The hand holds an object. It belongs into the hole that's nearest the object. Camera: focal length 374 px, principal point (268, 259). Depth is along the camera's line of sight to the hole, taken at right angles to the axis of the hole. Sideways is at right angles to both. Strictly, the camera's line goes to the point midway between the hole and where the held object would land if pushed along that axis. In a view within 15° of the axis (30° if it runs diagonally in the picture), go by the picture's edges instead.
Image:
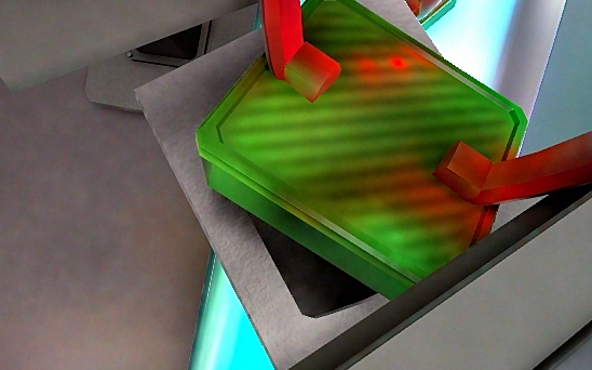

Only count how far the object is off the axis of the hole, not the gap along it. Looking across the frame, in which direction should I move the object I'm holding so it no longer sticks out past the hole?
To the left.
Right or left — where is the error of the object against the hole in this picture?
Right
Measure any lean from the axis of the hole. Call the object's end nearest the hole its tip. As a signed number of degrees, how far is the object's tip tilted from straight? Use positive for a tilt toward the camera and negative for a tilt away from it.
+14°
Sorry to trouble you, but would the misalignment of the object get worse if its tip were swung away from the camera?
No
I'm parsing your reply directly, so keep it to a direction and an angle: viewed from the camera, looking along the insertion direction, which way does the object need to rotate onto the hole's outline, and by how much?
clockwise 31°
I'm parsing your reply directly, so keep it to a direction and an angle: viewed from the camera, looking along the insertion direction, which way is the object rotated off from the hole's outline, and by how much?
counterclockwise 31°
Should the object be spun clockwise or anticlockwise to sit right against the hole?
clockwise
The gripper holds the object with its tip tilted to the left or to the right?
The tip is tilted to the left.
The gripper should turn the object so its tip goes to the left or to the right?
So the tip goes to the right.
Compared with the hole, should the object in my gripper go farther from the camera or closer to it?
It should go farther from the camera.
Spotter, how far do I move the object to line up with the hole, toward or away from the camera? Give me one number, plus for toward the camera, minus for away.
-1 mm
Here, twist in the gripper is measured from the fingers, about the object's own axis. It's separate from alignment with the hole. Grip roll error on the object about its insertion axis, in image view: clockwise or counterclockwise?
counterclockwise
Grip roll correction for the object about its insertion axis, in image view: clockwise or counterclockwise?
clockwise
